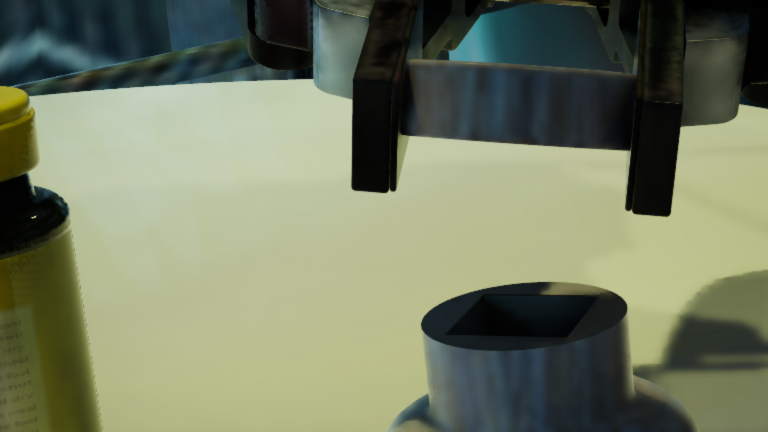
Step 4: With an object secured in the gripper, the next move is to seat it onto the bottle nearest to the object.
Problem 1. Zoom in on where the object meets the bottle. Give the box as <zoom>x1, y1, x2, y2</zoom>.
<zoom>320, 0, 750, 430</zoom>
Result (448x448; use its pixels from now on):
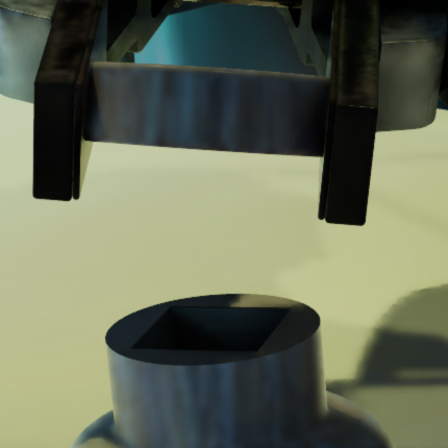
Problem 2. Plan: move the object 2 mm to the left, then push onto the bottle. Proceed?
Not yet. Tilt the object's back end 9 deg to the left and 13 deg toward the viewer, pivoting on its bottom. Then make that move, and guide it straight on.
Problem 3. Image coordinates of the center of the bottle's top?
[212, 327]
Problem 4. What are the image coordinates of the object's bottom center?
[205, 148]
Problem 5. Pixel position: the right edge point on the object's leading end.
[333, 157]
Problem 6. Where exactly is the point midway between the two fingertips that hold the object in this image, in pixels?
[201, 159]
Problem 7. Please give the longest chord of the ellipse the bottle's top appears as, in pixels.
216 px
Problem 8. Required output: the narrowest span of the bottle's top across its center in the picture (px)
69 px
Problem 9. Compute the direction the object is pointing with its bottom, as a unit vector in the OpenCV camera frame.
[-0.07, 1.00, 0.05]
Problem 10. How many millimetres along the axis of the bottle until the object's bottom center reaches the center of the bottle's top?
30 mm
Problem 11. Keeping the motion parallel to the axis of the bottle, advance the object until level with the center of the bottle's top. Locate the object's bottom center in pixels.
[222, 327]
